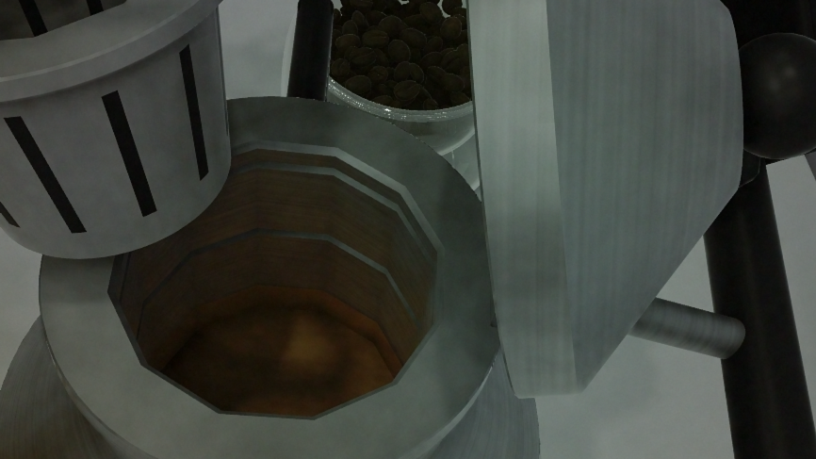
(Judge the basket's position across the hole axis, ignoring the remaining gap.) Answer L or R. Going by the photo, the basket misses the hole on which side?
L
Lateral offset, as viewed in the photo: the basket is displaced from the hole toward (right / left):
Left
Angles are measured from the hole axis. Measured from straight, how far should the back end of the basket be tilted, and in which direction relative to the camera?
12°, toward the camera
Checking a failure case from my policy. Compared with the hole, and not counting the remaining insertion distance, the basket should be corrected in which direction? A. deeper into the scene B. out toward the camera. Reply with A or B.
B
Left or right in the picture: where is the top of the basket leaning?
Left
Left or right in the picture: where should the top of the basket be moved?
Right
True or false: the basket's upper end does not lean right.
true
